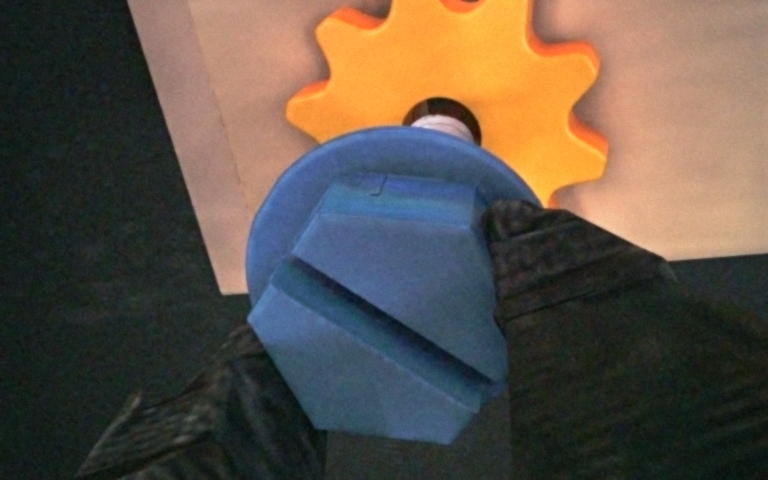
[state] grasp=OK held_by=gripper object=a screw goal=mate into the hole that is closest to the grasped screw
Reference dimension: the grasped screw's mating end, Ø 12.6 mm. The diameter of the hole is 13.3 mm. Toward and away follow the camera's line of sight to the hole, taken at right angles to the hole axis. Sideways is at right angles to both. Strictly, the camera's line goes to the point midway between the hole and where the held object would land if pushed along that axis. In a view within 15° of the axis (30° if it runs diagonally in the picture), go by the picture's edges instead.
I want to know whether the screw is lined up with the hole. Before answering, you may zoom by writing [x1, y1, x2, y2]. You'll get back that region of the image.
[320, 60, 550, 290]
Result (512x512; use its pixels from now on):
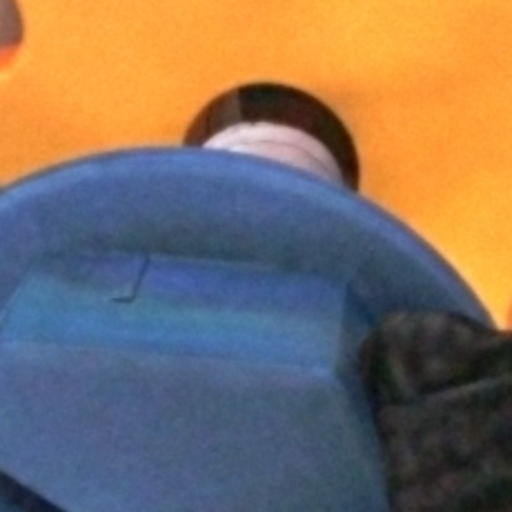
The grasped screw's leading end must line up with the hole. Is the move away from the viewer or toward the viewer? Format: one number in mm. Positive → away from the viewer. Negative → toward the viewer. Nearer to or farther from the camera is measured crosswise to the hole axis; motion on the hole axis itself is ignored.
+0.3
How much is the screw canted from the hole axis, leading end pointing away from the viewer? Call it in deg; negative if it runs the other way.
+5
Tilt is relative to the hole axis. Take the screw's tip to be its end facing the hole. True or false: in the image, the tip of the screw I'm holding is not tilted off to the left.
False
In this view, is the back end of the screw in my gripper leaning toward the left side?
No
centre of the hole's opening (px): [268, 172]
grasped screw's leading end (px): [255, 198]
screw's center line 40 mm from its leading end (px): [190, 433]
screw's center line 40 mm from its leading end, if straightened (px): [104, 449]
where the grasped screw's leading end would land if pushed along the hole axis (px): [272, 170]
